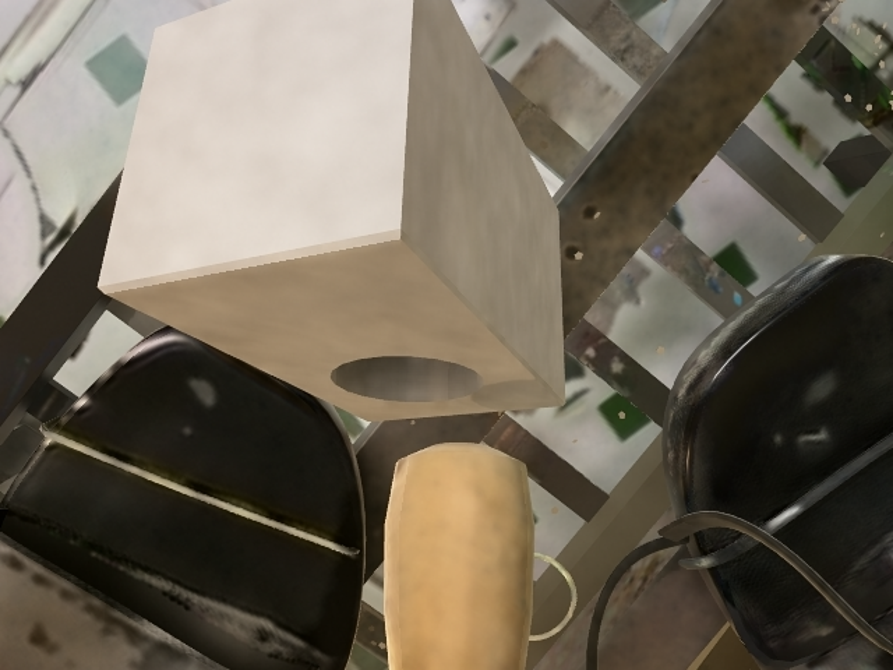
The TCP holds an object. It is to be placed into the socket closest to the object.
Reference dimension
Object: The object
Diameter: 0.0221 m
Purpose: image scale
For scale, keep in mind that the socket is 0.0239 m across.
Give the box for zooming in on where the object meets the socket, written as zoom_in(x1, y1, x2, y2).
zoom_in(200, 170, 700, 670)
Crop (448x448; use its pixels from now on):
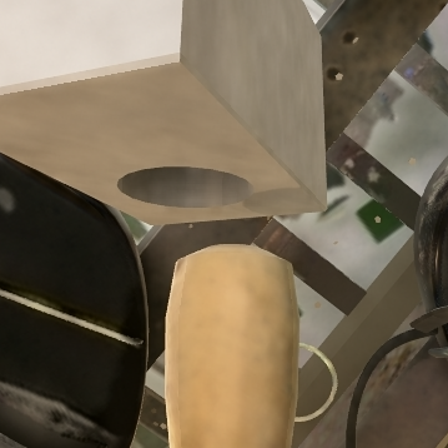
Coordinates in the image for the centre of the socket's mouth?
[185, 189]
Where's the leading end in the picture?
[234, 250]
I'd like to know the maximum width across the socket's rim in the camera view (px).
137 px
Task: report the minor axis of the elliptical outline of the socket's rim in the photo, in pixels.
41 px
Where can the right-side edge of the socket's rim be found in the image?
[254, 191]
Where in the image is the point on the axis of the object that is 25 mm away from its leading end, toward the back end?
[231, 406]
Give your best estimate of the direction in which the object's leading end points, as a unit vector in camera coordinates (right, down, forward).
[0.03, -0.93, 0.36]
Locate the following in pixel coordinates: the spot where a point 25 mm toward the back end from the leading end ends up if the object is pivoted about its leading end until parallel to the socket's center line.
[231, 406]
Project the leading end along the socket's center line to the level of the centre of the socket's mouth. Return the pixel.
[235, 194]
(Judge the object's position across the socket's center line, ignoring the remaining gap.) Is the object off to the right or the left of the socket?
It's off to the right.
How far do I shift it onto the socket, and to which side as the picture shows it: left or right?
8.8 mm to the left
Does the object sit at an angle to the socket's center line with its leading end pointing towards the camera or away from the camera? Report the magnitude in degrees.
0 deg
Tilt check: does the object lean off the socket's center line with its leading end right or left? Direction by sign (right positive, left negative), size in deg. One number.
0
